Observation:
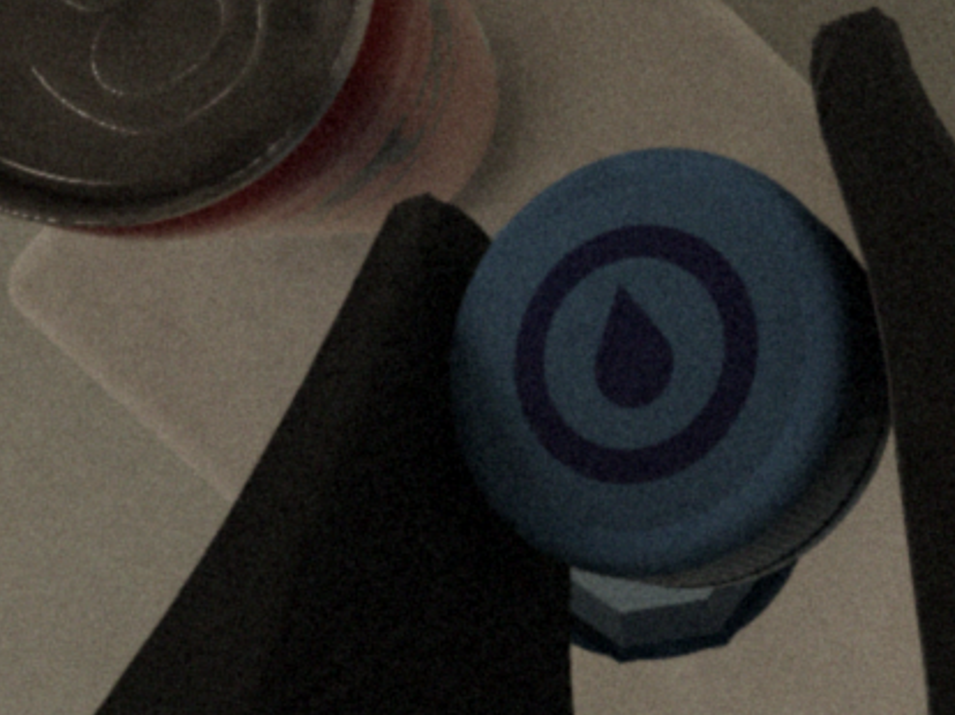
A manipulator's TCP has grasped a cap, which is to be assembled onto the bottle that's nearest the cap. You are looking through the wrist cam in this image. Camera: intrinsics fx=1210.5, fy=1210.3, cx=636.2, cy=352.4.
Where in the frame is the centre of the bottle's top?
[652, 528]
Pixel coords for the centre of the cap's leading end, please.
[698, 385]
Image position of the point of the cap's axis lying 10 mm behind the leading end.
[649, 361]
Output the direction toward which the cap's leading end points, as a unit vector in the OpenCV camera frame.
[0.39, 0.20, 0.90]
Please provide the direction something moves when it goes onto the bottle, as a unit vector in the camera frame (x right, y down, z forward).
[-0.04, -0.11, 0.99]
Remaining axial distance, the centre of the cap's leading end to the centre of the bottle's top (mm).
Unclear from nearly end-on: about 7 to 19 mm. A side view would help.
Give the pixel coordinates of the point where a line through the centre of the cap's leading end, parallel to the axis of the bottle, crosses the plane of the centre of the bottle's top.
[685, 367]
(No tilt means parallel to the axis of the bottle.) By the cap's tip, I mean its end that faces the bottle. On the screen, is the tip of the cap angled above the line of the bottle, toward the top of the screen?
No
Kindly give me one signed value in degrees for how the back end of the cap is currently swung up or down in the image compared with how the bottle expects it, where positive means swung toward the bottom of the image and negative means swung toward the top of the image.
-17°
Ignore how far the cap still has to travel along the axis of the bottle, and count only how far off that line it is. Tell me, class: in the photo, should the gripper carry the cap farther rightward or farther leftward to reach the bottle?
It should carry it farther leftward.
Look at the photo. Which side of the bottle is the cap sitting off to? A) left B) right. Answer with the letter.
B
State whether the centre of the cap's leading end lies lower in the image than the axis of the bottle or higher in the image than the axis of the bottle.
Higher
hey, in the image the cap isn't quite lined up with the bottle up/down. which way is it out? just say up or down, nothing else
up
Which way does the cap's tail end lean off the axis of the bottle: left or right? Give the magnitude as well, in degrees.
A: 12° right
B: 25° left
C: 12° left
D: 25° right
B
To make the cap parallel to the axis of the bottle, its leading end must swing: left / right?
Left
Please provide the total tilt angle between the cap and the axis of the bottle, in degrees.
31°
